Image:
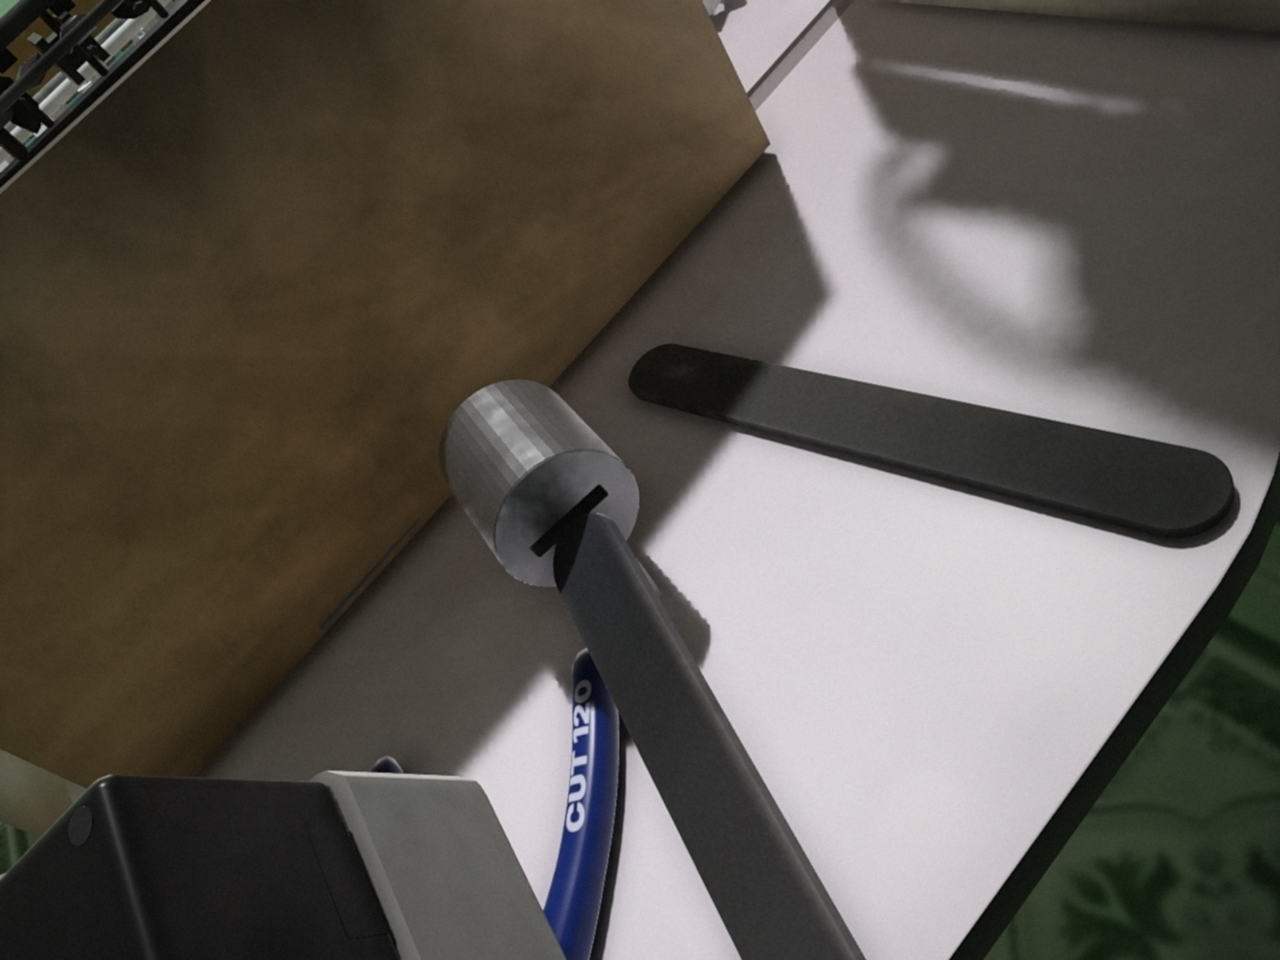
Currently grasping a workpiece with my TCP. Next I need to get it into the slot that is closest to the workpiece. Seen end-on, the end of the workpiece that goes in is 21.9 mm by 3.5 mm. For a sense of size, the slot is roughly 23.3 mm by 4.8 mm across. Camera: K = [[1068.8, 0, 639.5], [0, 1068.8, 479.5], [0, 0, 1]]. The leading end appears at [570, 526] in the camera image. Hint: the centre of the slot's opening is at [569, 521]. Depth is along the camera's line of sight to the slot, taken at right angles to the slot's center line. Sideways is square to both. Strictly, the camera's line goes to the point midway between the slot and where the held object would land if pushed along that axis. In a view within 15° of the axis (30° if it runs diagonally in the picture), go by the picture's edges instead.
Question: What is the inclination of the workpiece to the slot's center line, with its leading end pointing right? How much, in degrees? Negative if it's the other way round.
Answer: +9
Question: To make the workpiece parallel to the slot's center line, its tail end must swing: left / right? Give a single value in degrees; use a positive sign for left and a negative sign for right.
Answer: -9
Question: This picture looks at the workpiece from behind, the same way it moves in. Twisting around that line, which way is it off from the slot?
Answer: Counterclockwise.
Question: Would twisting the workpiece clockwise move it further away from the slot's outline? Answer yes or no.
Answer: No
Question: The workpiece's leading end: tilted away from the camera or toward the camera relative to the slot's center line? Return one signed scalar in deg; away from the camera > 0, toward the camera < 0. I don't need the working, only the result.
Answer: -10
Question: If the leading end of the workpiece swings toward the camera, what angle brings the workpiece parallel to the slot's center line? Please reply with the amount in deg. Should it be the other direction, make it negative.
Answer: -10
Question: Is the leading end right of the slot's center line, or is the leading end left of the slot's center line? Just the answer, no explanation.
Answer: left
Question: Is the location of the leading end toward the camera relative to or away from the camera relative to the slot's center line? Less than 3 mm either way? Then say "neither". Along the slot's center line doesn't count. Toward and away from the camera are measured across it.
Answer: neither
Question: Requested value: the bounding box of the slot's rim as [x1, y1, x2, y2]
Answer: [528, 483, 609, 558]
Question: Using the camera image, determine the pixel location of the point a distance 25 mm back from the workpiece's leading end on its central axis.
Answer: [610, 602]
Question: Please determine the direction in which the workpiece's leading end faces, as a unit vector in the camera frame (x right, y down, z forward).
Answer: [-0.41, -0.66, 0.63]
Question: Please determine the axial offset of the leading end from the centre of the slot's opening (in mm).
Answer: 1.3 mm
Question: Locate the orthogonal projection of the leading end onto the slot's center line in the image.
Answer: [571, 523]
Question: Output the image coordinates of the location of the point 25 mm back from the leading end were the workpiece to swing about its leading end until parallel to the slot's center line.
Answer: [616, 582]
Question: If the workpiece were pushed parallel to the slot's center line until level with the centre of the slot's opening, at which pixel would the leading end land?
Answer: [568, 524]
